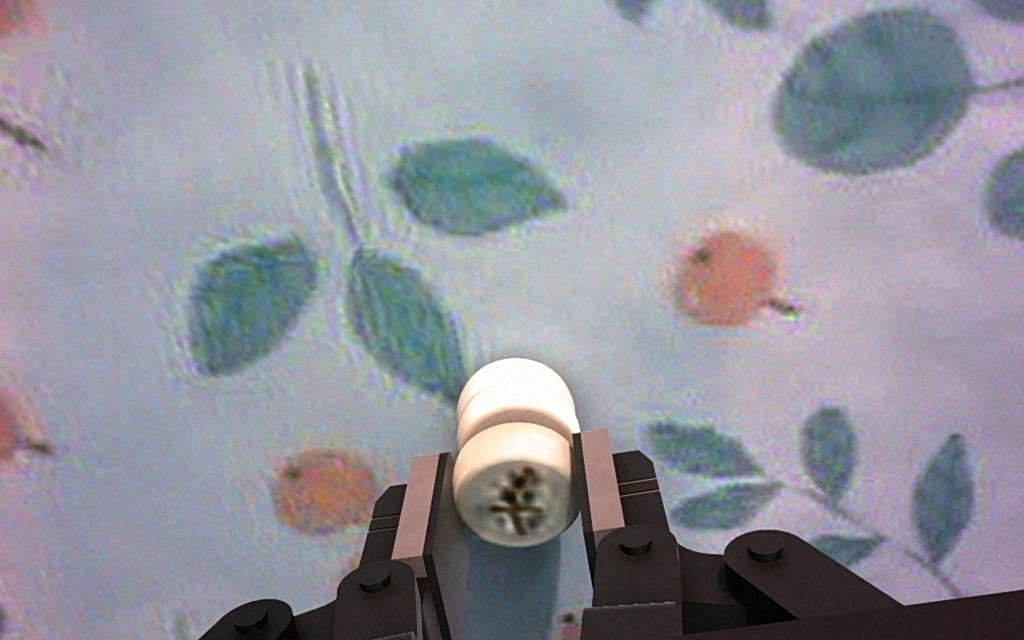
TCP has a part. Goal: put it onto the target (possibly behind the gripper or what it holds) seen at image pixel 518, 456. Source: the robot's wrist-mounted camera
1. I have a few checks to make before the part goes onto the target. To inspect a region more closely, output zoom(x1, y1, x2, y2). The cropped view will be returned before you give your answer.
zoom(430, 320, 660, 550)
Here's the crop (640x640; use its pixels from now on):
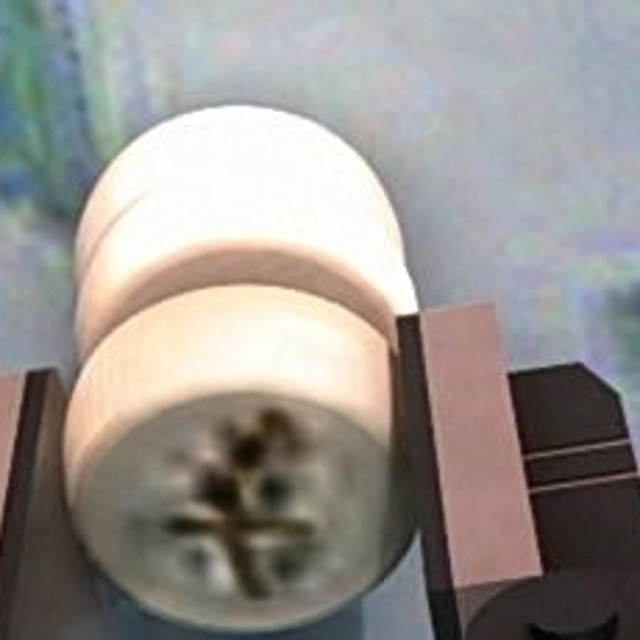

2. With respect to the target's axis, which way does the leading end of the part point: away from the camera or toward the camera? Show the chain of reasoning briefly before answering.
Leading end at (243, 411)
10 mm back along its center line: (246, 512)
If it were straight, that would be at (244, 495)
The difference has a component of 17.3 px away from the camera
At about 12.48 px/mm, that's 17.3 / 12.48 = 1.4 mm
Its rear end leans asin(1.4 / 10) = 8° that way, so its leading end points toward the camera
So: toward

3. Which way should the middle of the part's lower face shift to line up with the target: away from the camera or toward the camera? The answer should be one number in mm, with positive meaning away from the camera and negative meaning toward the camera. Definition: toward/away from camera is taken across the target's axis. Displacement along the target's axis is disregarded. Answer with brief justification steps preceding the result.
Leading end at (243, 411), target at (247, 378)
Gap along the axis ≈ 3.8 mm
Pushed straight on, it lands at (242, 381)
Its miss has a component of 2.5 px away from the camera
Scale that way ≈ 12.03 px/mm
Offset = 2.5 / 12.03 = 0.2 mm
So: -0.2

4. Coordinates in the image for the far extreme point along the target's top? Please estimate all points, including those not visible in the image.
(249, 519)

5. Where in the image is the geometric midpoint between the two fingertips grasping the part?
(248, 511)

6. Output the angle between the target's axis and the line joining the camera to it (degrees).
33

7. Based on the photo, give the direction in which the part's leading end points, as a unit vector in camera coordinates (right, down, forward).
[-0.02, -0.56, 0.83]

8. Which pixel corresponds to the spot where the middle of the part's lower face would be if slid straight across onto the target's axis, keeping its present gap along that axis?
(247, 408)
